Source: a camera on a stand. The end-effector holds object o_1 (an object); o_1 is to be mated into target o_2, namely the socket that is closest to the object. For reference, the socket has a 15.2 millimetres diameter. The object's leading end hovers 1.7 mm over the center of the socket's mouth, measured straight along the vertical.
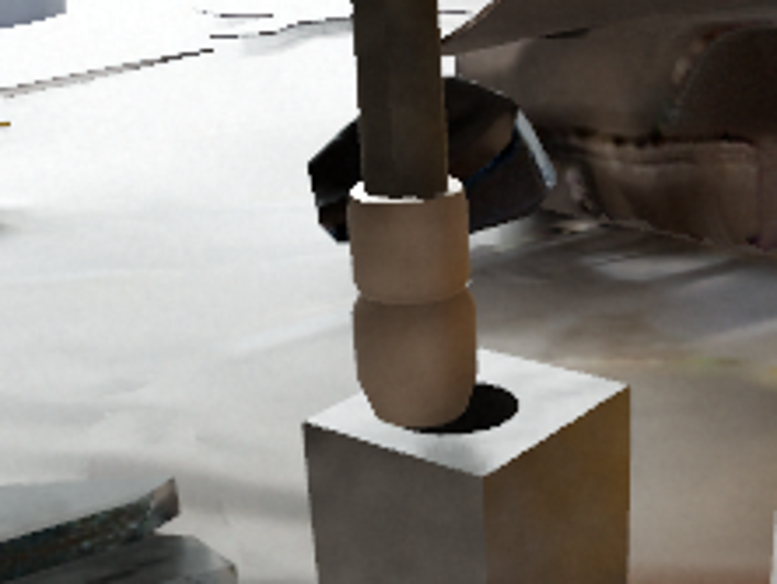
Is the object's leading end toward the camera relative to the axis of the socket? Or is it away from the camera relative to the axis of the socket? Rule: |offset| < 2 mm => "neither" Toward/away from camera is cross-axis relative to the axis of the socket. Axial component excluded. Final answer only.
Toward
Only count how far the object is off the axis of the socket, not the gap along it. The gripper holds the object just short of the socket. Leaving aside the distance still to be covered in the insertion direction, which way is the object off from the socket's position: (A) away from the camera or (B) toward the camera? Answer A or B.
B
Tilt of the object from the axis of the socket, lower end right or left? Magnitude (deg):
0°
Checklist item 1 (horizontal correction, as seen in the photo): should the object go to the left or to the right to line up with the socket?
Right
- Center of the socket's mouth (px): [452, 406]
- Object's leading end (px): [420, 417]
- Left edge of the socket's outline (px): [385, 410]
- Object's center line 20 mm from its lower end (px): [409, 241]
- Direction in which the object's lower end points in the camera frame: [0.06, 0.93, 0.35]
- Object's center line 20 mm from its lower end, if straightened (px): [410, 241]
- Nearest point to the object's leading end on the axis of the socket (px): [452, 392]
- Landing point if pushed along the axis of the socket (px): [421, 432]
